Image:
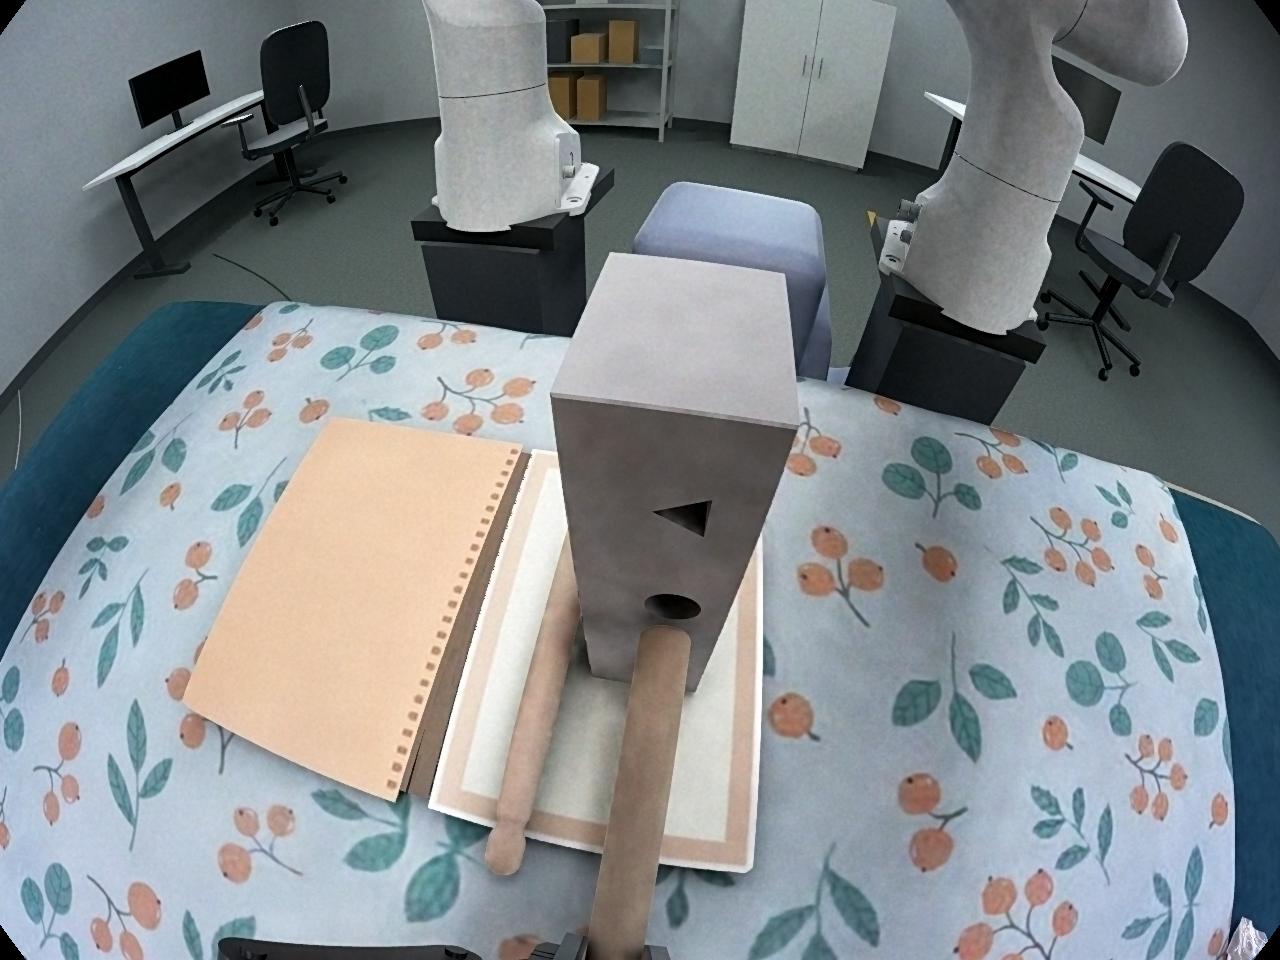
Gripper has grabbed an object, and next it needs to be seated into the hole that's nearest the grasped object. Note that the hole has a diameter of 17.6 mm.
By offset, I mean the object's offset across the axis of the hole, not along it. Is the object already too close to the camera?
No
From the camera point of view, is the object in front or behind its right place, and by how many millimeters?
Behind, 10.2 mm
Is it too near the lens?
No
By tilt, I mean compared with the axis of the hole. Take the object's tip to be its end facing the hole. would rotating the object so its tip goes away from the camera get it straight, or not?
yes
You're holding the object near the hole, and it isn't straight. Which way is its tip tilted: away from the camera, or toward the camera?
toward
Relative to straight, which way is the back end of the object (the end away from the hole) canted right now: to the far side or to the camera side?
Far side
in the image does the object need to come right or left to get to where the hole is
right
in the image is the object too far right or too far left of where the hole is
too far left
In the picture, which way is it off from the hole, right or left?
left
